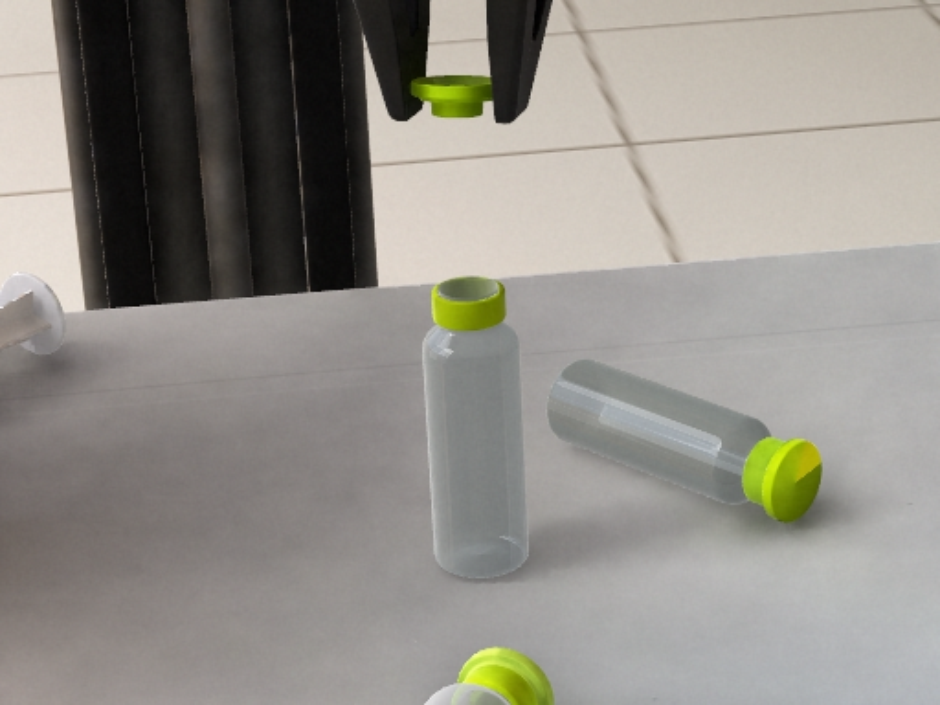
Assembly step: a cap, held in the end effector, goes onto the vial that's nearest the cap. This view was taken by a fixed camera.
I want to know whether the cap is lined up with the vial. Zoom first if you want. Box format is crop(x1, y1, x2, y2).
crop(270, 90, 610, 430)
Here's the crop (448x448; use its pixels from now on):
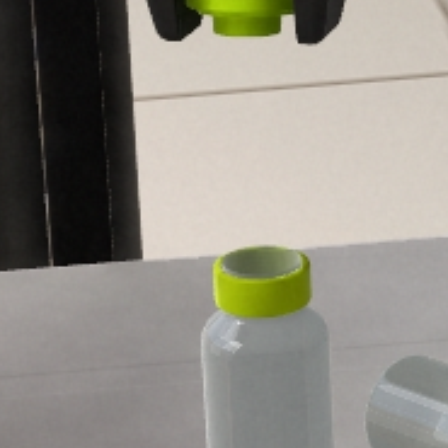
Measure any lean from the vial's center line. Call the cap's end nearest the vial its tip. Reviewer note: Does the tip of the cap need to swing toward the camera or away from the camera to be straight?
The tip needs to swing 11° away from the camera.
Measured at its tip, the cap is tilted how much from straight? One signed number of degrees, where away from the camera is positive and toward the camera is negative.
-11°
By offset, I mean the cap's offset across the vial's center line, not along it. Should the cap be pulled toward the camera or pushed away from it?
pushed
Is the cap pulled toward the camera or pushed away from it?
pulled
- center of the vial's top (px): (261, 262)
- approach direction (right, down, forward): [0.04, 0.92, 0.39]
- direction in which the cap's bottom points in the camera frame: [0.00, 0.98, 0.21]
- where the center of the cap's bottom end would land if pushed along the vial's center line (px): (257, 269)
